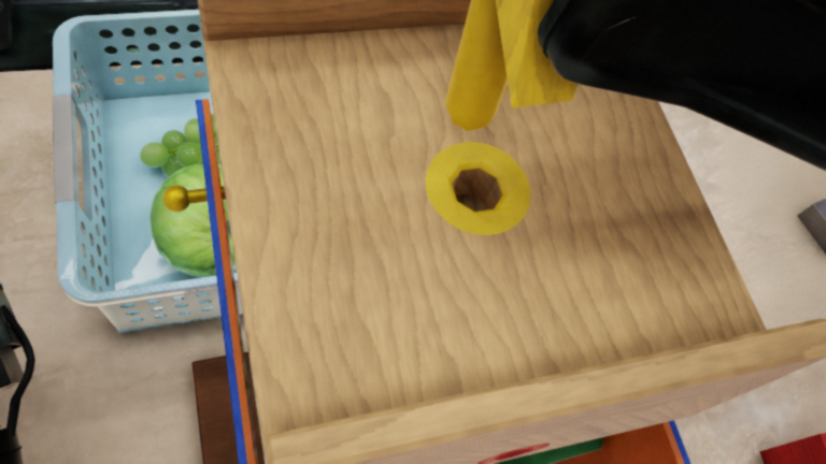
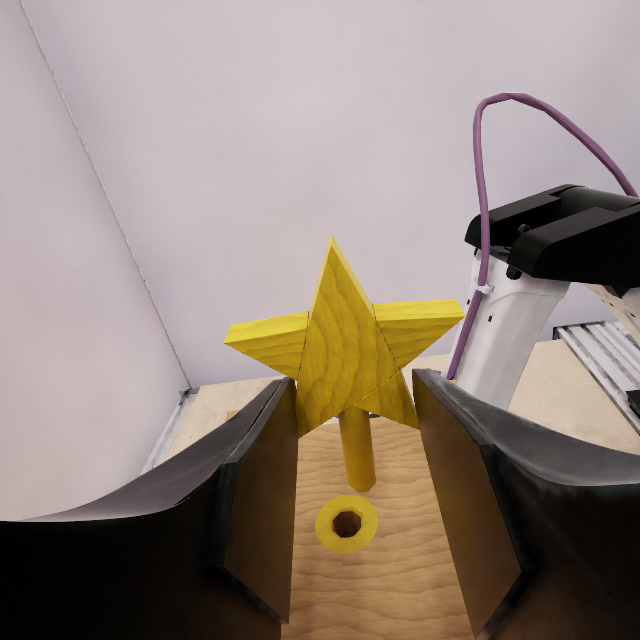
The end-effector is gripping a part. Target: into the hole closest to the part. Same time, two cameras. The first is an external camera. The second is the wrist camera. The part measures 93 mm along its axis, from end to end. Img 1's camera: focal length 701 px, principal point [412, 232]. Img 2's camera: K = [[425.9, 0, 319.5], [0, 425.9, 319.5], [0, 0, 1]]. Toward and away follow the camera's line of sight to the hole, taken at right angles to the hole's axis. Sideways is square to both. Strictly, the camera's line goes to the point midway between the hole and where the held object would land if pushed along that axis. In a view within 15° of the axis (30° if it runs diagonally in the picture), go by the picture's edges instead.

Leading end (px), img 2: [362, 484]
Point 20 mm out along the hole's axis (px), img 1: [504, 135]
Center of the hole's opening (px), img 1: [478, 186]
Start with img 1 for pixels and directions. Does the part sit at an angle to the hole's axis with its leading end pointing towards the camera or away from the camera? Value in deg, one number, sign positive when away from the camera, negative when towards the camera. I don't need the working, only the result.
-2.3
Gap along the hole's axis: 15 mm
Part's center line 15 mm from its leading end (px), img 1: [484, 64]
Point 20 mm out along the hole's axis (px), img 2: [336, 486]
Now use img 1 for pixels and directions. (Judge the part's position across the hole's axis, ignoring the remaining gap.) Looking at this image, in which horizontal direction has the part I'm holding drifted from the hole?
To the left.
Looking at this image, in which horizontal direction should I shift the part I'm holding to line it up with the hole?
To the right.
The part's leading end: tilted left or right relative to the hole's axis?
Right
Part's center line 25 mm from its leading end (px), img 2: [355, 432]
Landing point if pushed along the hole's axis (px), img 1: [452, 156]
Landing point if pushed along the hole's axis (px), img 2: [368, 510]
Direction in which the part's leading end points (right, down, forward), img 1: [-0.13, 0.51, 0.85]
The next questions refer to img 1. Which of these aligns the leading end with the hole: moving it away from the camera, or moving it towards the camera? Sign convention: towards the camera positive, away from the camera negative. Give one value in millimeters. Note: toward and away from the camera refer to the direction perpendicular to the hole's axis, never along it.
5
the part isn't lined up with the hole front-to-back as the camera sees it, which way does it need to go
forward, toward the camera
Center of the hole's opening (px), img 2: [346, 522]
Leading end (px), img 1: [468, 116]
